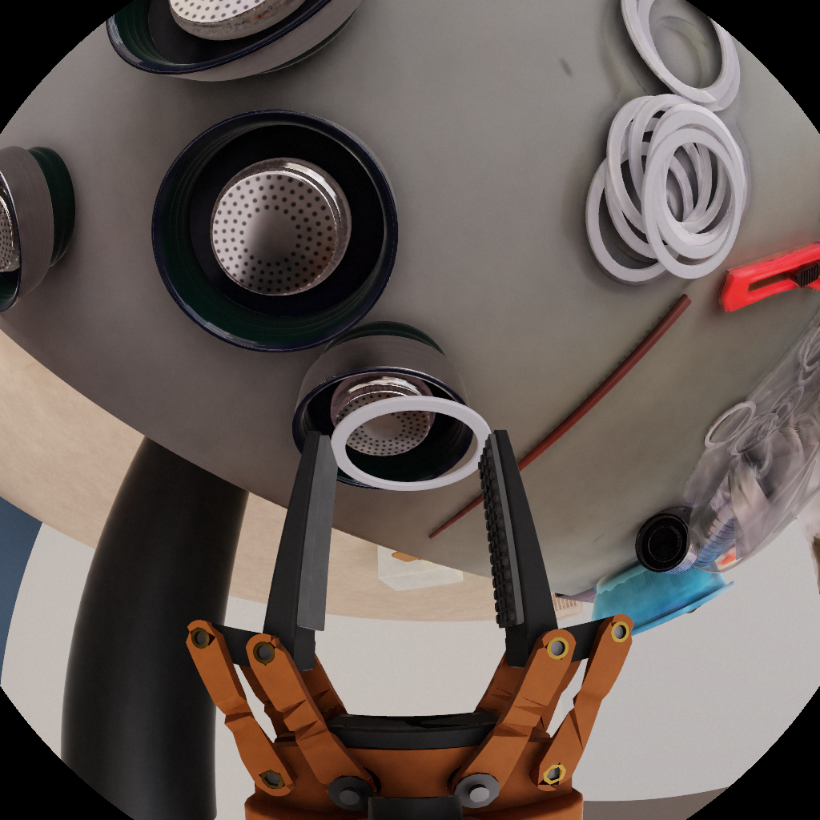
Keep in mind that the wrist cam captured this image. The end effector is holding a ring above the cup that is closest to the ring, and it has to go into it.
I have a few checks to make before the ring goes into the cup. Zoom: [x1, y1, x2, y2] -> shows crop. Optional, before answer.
[230, 290, 570, 630]
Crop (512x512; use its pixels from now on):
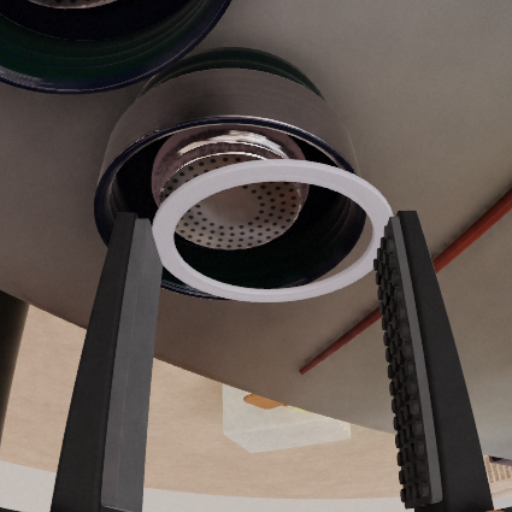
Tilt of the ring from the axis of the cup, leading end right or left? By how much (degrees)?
1° right
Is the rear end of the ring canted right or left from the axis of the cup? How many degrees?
1° left
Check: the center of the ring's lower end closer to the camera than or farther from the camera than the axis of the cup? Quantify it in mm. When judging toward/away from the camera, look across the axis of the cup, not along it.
0.4 mm farther
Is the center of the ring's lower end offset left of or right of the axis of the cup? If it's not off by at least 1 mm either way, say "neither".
right
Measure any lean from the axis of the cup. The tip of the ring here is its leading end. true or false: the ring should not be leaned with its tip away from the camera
false
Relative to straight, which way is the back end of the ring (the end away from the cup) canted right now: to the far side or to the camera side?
Far side
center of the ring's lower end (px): (273, 240)
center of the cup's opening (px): (230, 227)
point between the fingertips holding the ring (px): (267, 227)
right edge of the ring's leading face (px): (391, 236)
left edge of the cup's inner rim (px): (102, 231)
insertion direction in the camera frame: [-0.05, -0.70, 0.71]
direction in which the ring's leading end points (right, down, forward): [-0.03, -0.76, 0.65]
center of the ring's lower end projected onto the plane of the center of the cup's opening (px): (272, 227)
